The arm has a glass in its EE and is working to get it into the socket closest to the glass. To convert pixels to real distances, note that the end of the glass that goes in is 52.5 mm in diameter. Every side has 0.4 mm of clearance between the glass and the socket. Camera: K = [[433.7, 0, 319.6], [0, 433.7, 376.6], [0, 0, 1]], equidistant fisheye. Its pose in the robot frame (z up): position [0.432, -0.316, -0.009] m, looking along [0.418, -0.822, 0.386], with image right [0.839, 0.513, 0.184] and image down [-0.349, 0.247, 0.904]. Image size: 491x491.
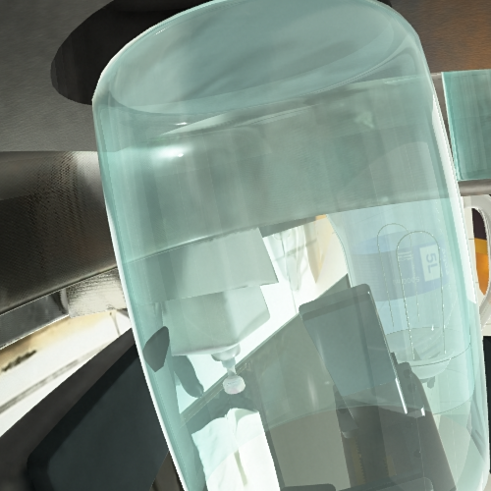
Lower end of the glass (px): [254, 65]
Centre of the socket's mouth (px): [222, 49]
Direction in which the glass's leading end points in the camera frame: [-0.19, -0.92, -0.34]
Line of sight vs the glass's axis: 67.5°
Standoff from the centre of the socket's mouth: 3.9 mm
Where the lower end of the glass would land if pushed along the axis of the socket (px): [250, 44]
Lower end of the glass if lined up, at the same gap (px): [226, 70]
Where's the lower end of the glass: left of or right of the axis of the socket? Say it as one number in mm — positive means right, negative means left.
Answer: 4.4
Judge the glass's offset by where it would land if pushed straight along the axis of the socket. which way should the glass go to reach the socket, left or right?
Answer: left
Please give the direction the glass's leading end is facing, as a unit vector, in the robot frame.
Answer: [0.02, -0.05, -1.00]
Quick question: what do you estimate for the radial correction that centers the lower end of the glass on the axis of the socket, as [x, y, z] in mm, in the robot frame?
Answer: [-4.2, -1.4, 0.0]
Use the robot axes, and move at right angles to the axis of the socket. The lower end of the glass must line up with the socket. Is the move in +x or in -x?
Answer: -x
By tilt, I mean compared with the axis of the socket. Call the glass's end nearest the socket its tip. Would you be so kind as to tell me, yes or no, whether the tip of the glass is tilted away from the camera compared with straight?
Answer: Yes
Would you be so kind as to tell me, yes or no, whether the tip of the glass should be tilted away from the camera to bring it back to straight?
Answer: No
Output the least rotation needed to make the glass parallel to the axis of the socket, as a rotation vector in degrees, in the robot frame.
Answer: [3, 1, 0]
